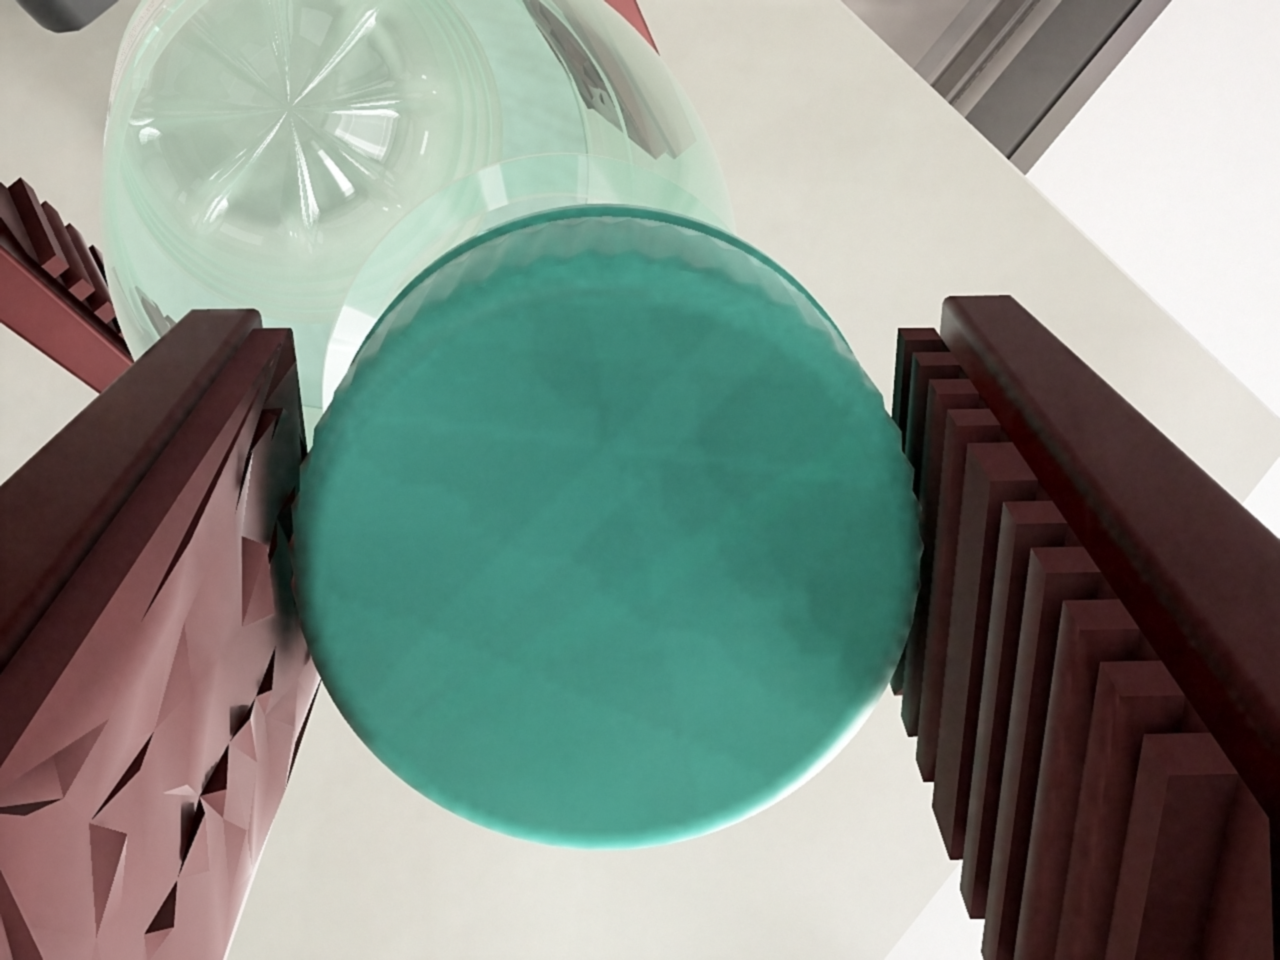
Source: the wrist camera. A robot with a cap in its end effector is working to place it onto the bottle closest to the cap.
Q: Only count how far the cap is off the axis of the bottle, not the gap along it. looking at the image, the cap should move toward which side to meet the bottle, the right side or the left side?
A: the right side

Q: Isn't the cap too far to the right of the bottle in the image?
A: No

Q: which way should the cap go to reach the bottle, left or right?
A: right

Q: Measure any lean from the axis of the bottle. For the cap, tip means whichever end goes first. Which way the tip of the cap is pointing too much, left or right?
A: It points too much to the right.

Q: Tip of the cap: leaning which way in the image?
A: Right

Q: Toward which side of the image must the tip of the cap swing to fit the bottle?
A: Left

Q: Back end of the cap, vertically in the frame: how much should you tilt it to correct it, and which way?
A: 4°, down

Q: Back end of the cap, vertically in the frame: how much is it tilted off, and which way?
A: 4°, up

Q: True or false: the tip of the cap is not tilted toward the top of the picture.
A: True
